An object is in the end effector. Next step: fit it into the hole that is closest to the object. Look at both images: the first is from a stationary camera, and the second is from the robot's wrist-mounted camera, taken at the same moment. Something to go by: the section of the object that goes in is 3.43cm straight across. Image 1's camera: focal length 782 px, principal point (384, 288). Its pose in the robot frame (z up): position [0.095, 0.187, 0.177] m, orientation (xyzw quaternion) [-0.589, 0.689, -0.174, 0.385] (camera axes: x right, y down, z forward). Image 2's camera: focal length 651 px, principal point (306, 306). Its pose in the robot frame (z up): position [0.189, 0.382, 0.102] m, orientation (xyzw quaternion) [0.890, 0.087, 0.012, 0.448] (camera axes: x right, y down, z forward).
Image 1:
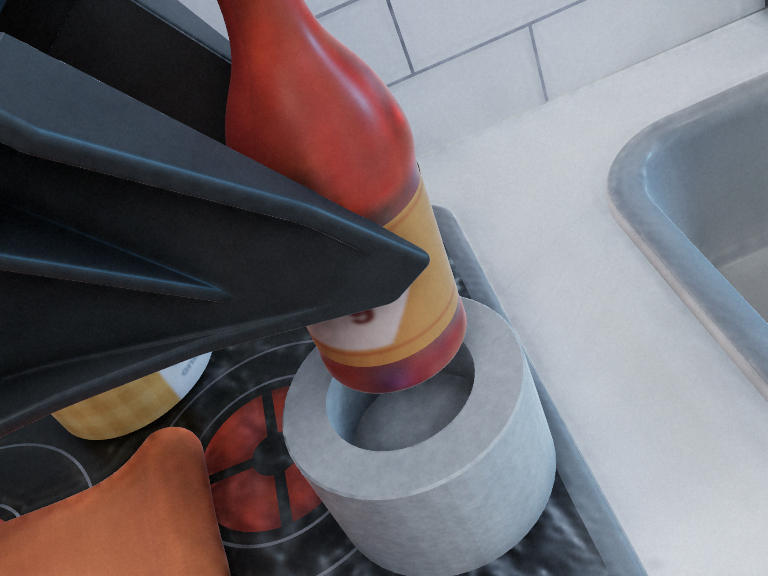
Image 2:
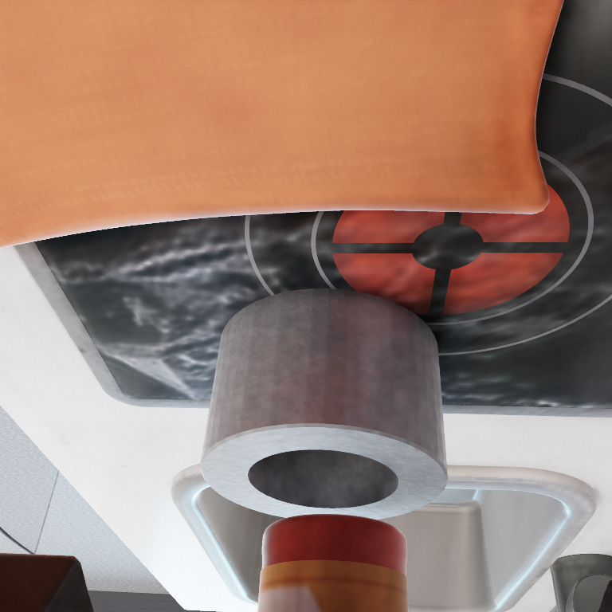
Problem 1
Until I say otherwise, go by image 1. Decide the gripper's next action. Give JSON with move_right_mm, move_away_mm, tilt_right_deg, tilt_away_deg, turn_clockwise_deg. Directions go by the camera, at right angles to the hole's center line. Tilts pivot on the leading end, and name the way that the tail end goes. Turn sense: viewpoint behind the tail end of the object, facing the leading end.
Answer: {"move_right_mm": -4.1, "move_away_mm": -2.9, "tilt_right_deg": -3, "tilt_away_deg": 0, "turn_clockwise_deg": 0}
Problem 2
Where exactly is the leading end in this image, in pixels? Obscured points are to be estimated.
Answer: (396, 339)
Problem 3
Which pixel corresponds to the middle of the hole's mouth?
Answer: (398, 384)
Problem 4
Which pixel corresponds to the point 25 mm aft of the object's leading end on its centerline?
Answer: (364, 260)
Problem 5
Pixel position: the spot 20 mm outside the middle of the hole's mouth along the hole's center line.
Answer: (370, 328)
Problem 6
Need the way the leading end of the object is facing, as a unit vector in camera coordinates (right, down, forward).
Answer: [0.28, 0.71, 0.64]
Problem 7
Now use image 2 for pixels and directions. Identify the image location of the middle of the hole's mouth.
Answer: (322, 481)
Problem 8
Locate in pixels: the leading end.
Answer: (334, 531)
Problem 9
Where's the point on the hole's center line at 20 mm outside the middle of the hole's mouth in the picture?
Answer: (319, 565)
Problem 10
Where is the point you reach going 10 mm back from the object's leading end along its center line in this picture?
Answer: (333, 574)
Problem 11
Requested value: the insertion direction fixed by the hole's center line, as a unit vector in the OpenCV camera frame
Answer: [0.06, -0.80, 0.60]
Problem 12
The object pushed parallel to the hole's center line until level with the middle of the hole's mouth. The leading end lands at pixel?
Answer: (336, 487)
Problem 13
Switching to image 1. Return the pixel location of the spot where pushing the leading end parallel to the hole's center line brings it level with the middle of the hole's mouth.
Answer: (410, 368)
